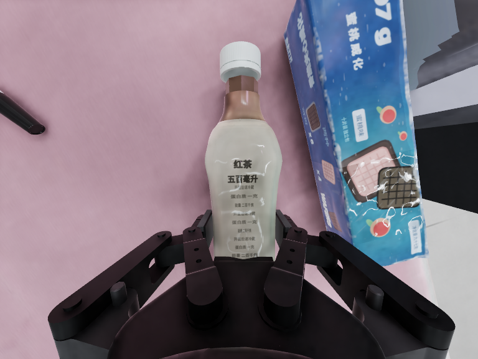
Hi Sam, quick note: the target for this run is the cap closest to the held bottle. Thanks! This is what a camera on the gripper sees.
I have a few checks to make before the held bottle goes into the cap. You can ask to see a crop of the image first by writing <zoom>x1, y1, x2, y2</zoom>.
<zoom>160, 10, 330, 180</zoom>
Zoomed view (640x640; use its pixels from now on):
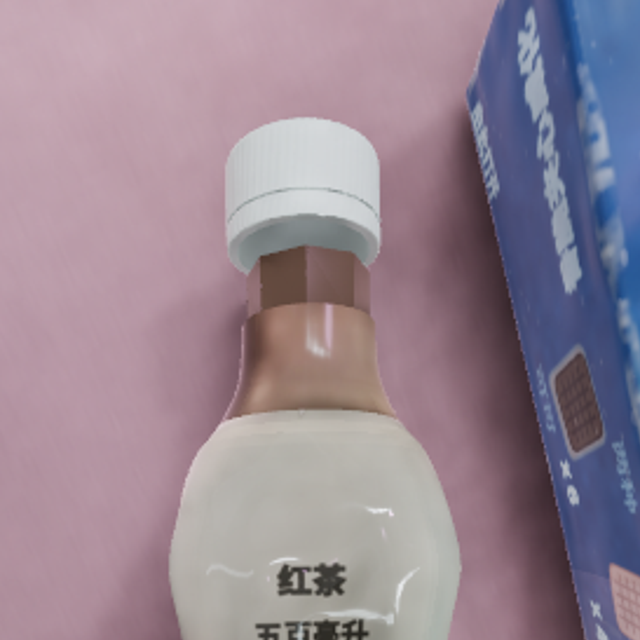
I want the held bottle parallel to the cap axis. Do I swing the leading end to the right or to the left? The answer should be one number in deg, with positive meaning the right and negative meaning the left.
0
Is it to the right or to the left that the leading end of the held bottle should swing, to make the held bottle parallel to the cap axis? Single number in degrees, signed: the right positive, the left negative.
0
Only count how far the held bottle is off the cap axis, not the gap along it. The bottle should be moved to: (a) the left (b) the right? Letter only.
a
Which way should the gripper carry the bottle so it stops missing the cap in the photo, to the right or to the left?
It should carry it to the left.
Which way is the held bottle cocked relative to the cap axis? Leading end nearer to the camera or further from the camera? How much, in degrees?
further, 1 deg
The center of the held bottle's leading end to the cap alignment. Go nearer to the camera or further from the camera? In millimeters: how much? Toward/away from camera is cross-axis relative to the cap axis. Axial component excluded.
nearer, 2.1 mm
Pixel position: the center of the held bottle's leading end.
(308, 274)
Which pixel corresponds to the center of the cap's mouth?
(303, 254)
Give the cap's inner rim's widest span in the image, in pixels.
133 px
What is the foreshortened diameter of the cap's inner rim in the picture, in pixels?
62 px
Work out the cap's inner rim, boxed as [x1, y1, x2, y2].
[237, 220, 370, 282]
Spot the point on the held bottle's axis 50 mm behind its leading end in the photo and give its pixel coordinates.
(310, 518)
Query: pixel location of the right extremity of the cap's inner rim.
(369, 252)
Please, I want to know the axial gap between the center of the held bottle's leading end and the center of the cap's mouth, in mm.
3.0 mm
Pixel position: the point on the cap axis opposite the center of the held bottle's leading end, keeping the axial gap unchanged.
(303, 270)
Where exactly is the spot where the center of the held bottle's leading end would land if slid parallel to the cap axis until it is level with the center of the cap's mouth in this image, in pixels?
(307, 259)
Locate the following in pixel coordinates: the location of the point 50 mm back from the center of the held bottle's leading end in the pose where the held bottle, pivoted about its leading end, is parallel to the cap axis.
(312, 518)
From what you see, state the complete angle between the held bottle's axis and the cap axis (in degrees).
1 deg
